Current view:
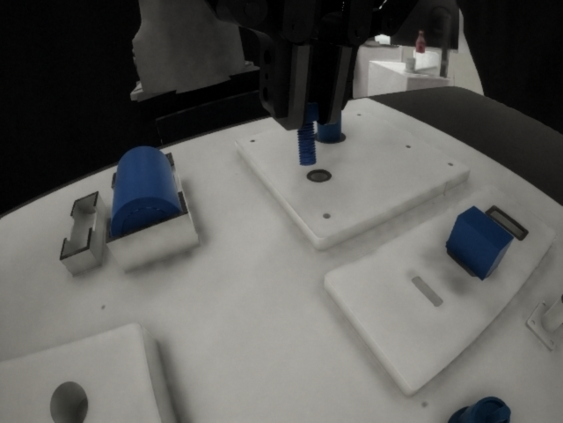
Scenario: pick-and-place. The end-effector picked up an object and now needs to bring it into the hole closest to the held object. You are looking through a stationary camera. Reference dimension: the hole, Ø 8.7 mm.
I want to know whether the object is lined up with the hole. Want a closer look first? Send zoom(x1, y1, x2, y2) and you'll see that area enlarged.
zoom(250, 110, 380, 240)
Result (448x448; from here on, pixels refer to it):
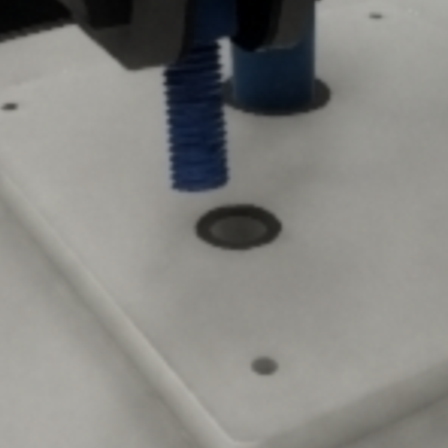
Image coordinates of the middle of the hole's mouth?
[238, 226]
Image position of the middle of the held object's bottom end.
[200, 185]
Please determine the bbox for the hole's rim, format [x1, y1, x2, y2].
[209, 211, 267, 242]
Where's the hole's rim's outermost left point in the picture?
[208, 226]
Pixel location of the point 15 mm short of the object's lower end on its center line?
[193, 77]
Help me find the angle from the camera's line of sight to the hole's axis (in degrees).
58 degrees
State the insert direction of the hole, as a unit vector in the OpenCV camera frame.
[0.08, 0.77, 0.63]
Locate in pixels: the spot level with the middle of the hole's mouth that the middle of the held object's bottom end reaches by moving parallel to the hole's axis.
[202, 252]
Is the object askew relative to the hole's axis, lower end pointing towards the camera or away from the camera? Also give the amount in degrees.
Towards, 16 degrees
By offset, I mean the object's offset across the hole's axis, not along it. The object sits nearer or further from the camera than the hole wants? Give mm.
Nearer, 7 mm.
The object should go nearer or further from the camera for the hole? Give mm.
Further, 7 mm.
